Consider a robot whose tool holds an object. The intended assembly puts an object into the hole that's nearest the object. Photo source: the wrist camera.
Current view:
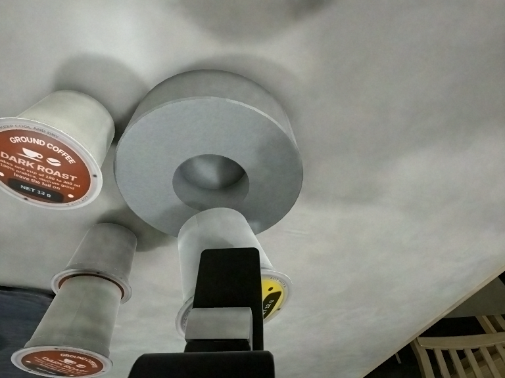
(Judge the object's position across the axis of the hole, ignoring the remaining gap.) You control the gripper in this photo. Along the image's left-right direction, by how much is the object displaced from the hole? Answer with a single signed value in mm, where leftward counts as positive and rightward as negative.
-2.6 mm
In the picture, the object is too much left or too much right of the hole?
Too much right
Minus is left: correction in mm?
-2.6 mm
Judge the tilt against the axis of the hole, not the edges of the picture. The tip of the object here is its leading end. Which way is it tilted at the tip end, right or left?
left
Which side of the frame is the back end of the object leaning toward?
Right
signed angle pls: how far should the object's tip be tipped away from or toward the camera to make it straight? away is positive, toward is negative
-3°
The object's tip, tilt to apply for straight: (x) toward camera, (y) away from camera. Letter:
x
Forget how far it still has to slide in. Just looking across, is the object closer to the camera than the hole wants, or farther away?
farther away
